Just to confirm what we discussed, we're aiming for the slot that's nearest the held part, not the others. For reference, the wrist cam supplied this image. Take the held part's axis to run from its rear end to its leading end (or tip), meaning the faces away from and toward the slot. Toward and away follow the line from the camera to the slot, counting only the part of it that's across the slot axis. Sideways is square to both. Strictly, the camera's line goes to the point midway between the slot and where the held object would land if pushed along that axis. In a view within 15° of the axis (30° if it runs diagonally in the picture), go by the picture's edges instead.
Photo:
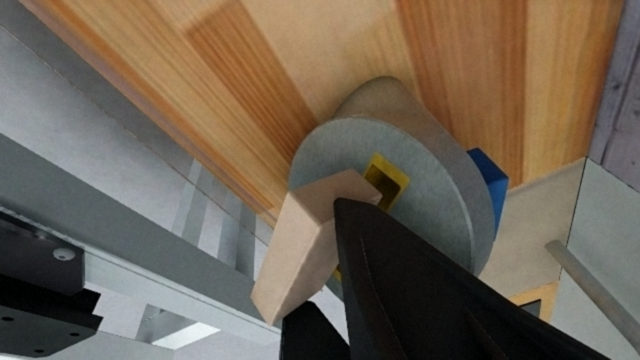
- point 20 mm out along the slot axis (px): (324, 244)
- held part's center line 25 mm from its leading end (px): (284, 267)
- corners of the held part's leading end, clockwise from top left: (353, 166), (385, 195), (322, 289), (302, 264)
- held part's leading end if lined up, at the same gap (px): (328, 242)
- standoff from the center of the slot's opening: 17 mm
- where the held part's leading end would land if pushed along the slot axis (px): (362, 221)
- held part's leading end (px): (335, 236)
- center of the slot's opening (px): (355, 226)
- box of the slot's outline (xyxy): [322, 163, 402, 275]
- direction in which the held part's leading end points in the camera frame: [0.70, -0.25, 0.67]
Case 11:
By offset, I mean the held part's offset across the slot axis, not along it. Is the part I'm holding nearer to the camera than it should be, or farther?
It's nearer than it should be.
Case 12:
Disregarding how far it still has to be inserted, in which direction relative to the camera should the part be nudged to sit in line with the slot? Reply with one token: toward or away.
away
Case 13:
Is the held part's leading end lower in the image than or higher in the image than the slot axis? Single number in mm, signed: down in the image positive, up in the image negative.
0
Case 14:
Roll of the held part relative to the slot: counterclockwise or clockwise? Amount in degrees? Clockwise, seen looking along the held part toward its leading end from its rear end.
clockwise, 1 degree
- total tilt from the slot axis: 0 degrees
